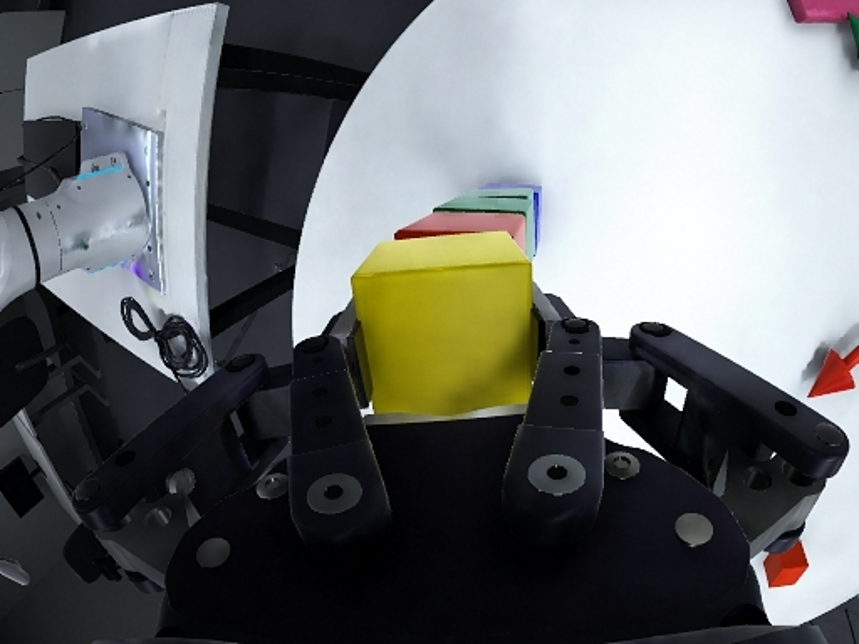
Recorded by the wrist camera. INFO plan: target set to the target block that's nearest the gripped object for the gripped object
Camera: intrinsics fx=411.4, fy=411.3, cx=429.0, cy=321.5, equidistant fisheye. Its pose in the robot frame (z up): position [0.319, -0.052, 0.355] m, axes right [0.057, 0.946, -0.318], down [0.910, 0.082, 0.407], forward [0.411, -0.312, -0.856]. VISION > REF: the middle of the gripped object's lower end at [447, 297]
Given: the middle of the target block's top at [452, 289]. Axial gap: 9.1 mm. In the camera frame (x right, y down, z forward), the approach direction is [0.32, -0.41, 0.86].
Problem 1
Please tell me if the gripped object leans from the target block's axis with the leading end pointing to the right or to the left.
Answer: left
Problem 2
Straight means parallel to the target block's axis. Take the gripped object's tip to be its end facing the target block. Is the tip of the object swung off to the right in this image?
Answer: No.
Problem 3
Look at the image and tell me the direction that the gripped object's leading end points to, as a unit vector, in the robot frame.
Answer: [0.03, -0.29, -0.95]
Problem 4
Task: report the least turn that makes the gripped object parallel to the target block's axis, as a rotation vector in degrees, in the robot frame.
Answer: [17, 2, 0]
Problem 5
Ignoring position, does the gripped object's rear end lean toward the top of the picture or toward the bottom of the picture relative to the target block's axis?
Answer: up
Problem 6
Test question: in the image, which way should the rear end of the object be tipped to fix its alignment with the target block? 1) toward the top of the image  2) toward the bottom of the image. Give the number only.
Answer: 2
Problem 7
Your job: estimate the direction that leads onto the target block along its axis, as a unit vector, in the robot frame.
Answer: [0.00, 0.00, -1.00]
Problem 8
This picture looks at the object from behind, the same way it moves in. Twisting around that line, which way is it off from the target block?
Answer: Counterclockwise.
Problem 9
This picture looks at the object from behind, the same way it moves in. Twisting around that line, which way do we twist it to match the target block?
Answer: Clockwise.
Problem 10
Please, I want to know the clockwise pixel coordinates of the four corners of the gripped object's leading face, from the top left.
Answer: [375, 241], [507, 229], [512, 348], [393, 358]
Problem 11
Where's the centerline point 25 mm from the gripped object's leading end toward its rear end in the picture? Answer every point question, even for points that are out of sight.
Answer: [448, 321]
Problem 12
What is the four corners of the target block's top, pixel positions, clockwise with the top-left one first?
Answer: [392, 230], [513, 234], [510, 347], [401, 336]
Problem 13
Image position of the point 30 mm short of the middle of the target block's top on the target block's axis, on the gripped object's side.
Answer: [429, 318]
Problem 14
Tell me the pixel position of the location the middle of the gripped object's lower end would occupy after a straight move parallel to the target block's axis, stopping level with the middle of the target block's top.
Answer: [453, 289]
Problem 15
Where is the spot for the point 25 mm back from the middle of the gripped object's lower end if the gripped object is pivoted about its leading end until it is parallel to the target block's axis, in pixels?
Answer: [427, 323]
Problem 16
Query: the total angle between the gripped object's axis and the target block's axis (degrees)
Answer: 17
